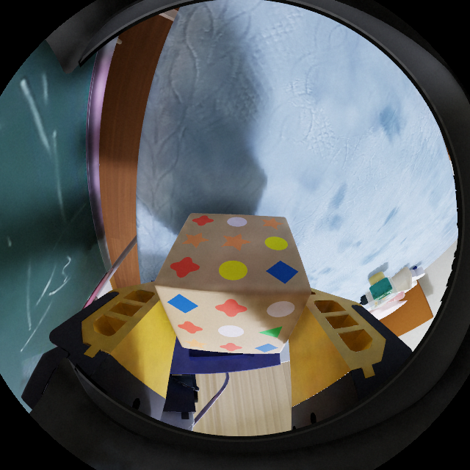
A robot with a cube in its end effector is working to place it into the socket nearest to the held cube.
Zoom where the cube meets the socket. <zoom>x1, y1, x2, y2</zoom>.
<zoom>140, 210, 310, 380</zoom>
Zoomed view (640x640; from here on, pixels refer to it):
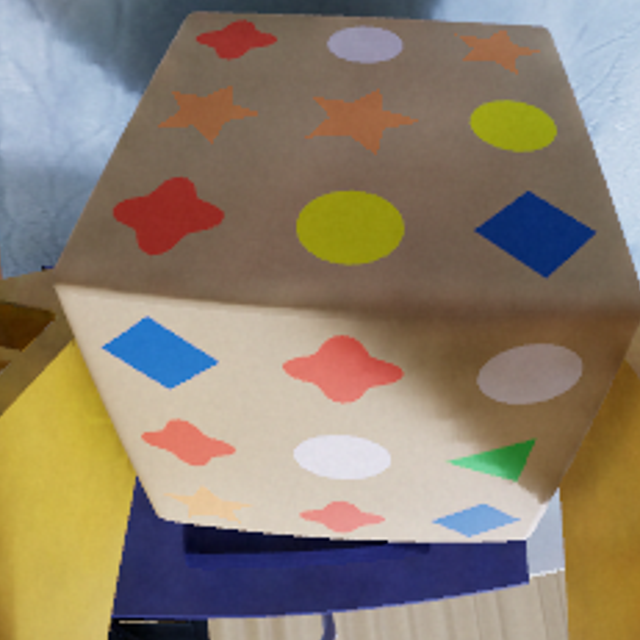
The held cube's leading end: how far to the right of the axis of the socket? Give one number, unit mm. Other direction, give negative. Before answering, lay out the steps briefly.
Leading end at [352, 391], socket at [306, 447]
Gap along the axis ≈ 56.8 mm
Pushed straight in, it lands at [292, 417]
Its miss has a component of 15.1 px to the left
Scale that way ≈ 4.07 px/mm
Offset = 15.1 / 4.07 = 3.7 mm
Final answer: -3.7
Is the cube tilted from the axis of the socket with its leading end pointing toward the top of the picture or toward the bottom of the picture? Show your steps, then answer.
Leading end at [352, 391]
50 mm back along its center line: [358, 159]
If it were straight, that would be at [474, 332]
The difference has a component of 185.0 px toward the top of the picture
At about 8.38 px/mm, that's 185.0 / 8.38 = 22.1 mm
Its tail end leans asin(22.1 / 50) = 26° that way, so its leading end points toward the bottom of the picture
Final answer: down
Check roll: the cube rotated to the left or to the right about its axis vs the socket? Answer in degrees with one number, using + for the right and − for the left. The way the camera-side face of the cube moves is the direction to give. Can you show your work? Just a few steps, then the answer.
Across its leading end, its midline runs from [190, 377] to [515, 394]
Matched to the socket, that would run from [187, 400] to [510, 372]
So it's rolled about 10° to the left
Final answer: -10
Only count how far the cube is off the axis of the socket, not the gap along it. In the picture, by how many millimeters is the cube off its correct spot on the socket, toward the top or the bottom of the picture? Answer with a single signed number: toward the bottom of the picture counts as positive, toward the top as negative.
-7.4 mm
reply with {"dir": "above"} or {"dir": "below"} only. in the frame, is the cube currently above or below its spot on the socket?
{"dir": "above"}
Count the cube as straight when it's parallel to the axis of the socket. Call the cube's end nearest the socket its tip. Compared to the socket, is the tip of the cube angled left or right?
Right.
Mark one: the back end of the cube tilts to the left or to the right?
left
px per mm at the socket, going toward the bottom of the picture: 4.0
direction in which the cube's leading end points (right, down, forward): [-0.02, 0.84, 0.54]
